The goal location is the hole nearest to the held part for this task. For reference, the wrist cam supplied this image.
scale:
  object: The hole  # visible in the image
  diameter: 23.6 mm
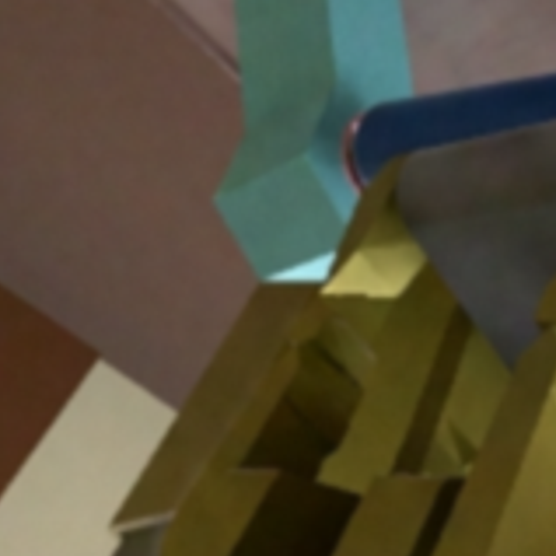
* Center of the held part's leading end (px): (388, 152)
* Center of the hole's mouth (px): (385, 162)
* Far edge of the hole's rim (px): (416, 147)
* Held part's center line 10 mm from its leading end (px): (418, 148)
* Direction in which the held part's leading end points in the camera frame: [-0.72, 0.06, 0.69]
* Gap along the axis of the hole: 10 mm
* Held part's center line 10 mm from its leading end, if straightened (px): (416, 138)
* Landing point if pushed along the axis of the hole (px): (362, 164)
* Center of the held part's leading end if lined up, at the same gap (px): (412, 150)
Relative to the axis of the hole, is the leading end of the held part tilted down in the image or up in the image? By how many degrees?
12.5° up
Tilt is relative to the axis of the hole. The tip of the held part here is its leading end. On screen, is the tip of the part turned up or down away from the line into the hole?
up
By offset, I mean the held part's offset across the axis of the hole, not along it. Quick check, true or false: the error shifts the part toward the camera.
True
